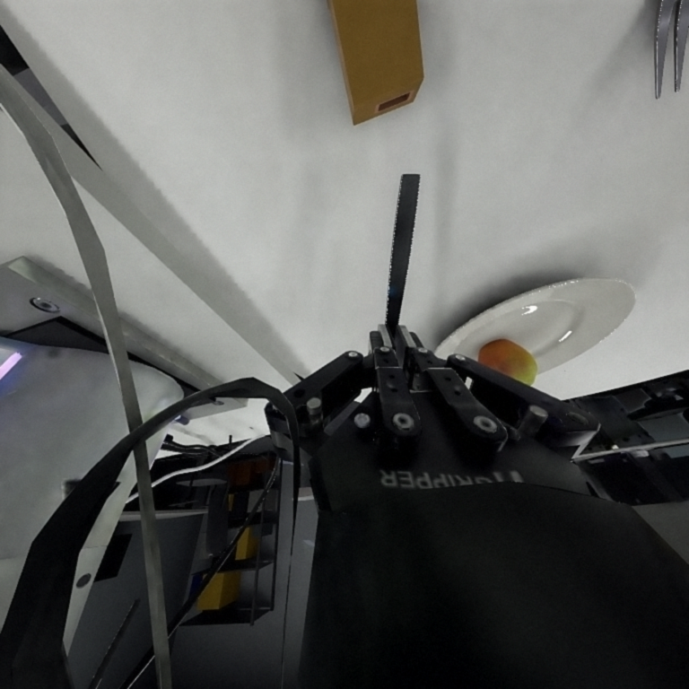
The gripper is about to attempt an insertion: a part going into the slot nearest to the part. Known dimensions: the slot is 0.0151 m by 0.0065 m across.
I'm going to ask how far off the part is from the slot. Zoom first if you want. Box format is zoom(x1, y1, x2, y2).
zoom(260, 20, 530, 290)
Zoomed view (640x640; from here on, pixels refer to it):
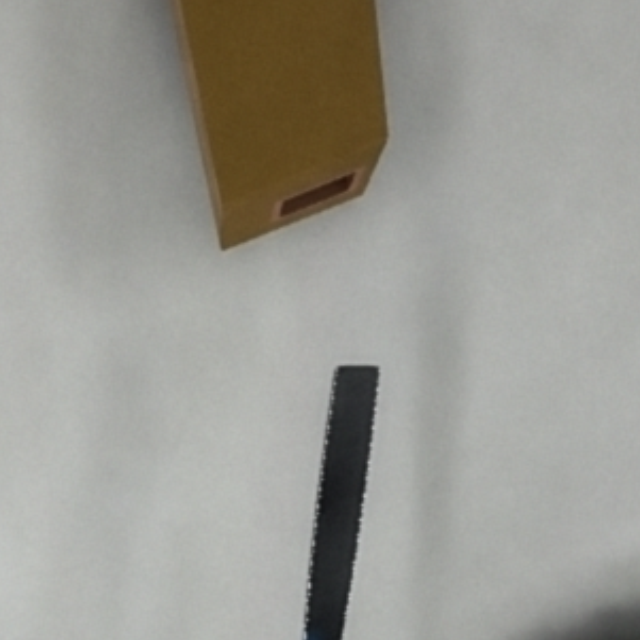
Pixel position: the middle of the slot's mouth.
[316, 195]
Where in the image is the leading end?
[357, 366]
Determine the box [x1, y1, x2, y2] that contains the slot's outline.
[278, 171, 356, 218]
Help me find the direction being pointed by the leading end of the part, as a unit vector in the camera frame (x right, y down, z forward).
[0.01, -0.88, -0.48]
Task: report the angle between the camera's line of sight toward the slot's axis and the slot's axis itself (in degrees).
70°
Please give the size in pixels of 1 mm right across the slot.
5.5
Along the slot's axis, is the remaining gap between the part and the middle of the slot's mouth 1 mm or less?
No
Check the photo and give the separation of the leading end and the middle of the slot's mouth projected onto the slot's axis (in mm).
31 mm
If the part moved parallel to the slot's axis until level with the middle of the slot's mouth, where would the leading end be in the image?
[332, 186]
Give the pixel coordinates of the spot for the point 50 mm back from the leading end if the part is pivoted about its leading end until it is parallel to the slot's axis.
[387, 587]
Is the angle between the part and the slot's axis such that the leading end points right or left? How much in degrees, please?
Right, 18°
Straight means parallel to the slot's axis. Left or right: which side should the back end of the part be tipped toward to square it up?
Right
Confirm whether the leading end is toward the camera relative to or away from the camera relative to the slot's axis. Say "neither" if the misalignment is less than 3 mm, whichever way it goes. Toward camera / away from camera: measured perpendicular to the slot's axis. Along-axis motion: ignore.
neither
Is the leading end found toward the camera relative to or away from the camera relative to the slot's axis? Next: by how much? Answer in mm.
0 mm
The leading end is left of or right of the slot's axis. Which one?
Right
